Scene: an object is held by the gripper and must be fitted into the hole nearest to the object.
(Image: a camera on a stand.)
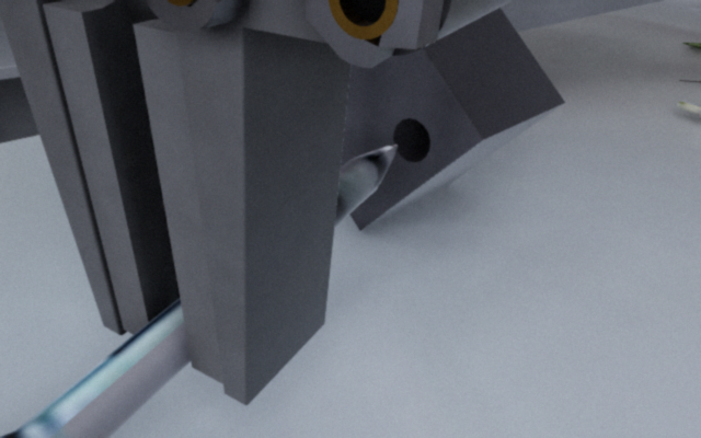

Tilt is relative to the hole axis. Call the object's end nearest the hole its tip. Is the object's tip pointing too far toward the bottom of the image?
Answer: No

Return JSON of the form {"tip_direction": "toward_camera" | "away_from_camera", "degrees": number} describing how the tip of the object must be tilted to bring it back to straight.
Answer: {"tip_direction": "toward_camera", "degrees": 3.8}

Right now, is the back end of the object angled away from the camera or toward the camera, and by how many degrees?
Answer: Toward the camera, 3.8 degrees

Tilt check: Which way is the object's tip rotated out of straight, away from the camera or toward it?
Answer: The tip is rotated 3.8° away from the camera.
